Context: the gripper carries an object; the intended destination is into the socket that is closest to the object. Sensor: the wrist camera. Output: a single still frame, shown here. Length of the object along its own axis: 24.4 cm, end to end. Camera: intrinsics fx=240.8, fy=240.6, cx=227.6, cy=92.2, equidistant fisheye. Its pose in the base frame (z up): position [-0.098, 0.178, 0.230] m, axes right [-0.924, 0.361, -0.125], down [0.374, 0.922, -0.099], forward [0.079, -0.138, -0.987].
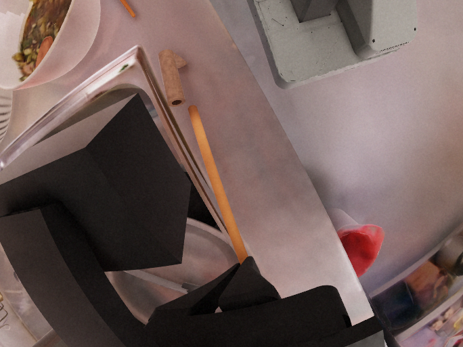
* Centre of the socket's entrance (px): (176, 102)
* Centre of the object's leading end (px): (191, 106)
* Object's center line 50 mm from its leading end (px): (212, 171)
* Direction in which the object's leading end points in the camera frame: [-0.32, -0.85, 0.42]
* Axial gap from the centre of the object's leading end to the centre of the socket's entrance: 7.8 mm
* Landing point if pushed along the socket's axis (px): (189, 97)

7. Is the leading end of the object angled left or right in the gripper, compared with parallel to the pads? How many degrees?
0°

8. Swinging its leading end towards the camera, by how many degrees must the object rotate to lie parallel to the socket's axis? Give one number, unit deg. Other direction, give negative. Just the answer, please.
-1

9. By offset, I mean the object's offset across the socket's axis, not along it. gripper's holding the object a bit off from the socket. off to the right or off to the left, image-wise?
to the right

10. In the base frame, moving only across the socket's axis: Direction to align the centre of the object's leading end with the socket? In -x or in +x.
+x

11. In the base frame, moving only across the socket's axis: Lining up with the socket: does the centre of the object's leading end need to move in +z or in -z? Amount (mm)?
+z, 0.4 mm

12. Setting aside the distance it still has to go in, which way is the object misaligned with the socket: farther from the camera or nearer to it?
Nearer

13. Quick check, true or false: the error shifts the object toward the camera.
True

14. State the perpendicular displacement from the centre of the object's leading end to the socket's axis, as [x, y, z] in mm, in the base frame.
[10.5, -0.1, 0.4]

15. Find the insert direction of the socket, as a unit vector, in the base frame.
[0.00, -0.95, -0.31]

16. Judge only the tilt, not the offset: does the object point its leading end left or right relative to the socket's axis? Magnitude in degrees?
Left, 1°
